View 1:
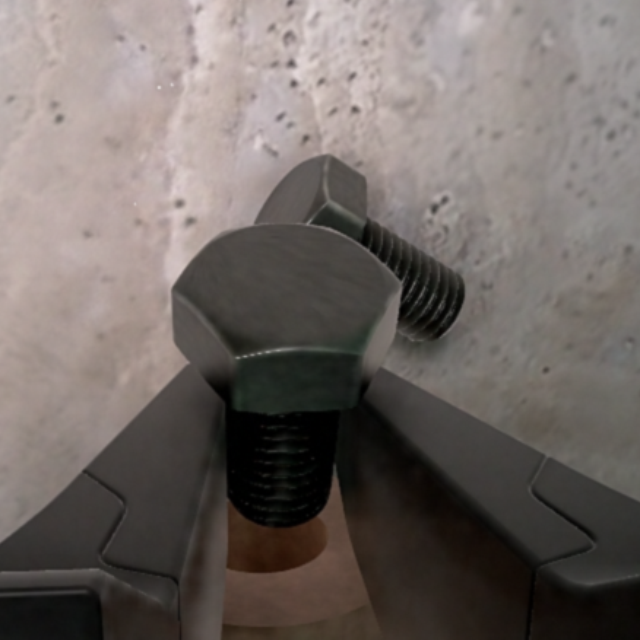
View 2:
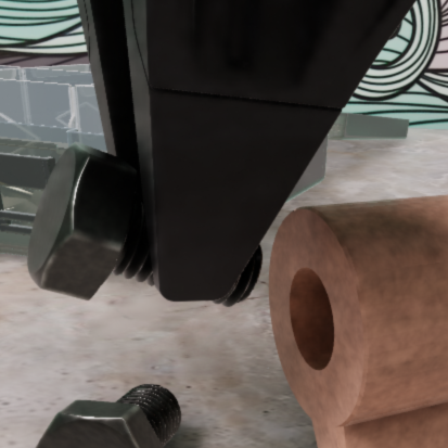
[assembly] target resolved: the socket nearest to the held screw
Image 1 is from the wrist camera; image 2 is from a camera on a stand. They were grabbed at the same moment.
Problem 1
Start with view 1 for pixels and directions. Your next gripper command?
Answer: Tilt the held screw's rear end 2° left and 23° farther from the camera, pivoting on its leading end. Move the held screw 2.7 mm left and 10.0 mm farther from the camera. Then guide it straight in.
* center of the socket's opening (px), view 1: (258, 532)
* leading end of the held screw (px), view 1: (277, 487)
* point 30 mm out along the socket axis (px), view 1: (254, 328)
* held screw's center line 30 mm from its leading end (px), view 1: (288, 305)
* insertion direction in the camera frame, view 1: [0.03, 0.98, 0.19]
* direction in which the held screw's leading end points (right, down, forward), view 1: [0.02, 0.82, 0.57]
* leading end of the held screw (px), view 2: (244, 271)
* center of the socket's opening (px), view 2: (310, 318)
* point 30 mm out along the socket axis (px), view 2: (149, 344)
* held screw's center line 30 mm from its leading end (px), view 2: (75, 219)
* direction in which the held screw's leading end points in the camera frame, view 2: [0.79, 0.25, 0.56]
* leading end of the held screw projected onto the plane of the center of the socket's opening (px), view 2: (307, 264)
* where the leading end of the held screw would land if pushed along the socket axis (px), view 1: (278, 575)
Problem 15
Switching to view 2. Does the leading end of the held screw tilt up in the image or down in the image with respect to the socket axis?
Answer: down
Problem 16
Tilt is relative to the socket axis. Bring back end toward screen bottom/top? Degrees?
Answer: Toward screen bottom, 22°
